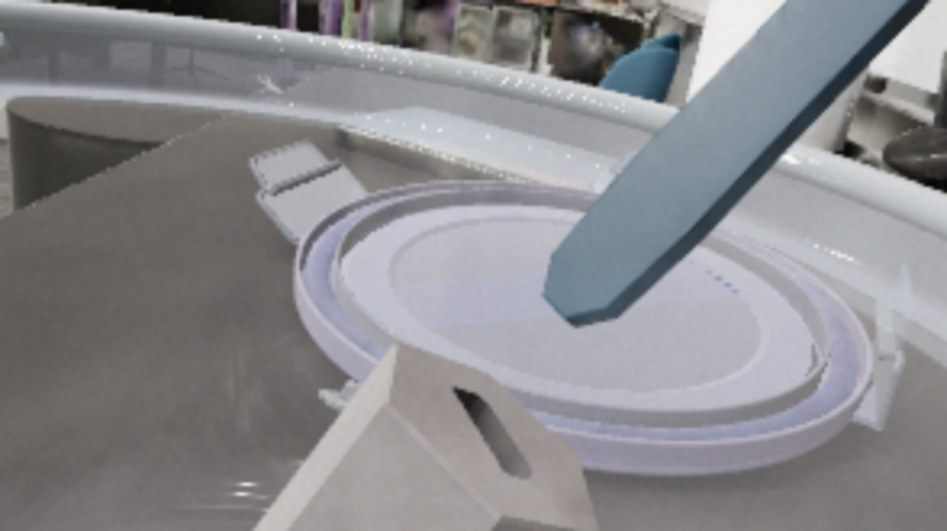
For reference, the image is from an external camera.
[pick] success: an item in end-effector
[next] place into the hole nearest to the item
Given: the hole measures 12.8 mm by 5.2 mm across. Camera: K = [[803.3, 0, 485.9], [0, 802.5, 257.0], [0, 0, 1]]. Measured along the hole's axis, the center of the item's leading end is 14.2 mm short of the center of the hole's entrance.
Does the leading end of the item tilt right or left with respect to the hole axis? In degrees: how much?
6° left
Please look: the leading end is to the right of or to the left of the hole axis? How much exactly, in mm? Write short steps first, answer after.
Leading end at (557, 312), hole at (493, 432)
Gap along the axis ≈ 14.2 mm
Pushed straight in, it lands at (467, 425)
Its miss has a component of 24.8 px left
Scale that way ≈ 10.31 px/mm
Offset = 24.8 / 10.31 = 2.4 mm
Answer: 2.4 mm left
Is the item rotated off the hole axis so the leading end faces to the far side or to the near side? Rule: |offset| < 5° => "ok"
near side
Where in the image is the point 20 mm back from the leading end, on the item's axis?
(712, 154)
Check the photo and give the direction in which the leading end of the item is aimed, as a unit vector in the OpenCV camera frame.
[-0.69, 0.72, 0.09]
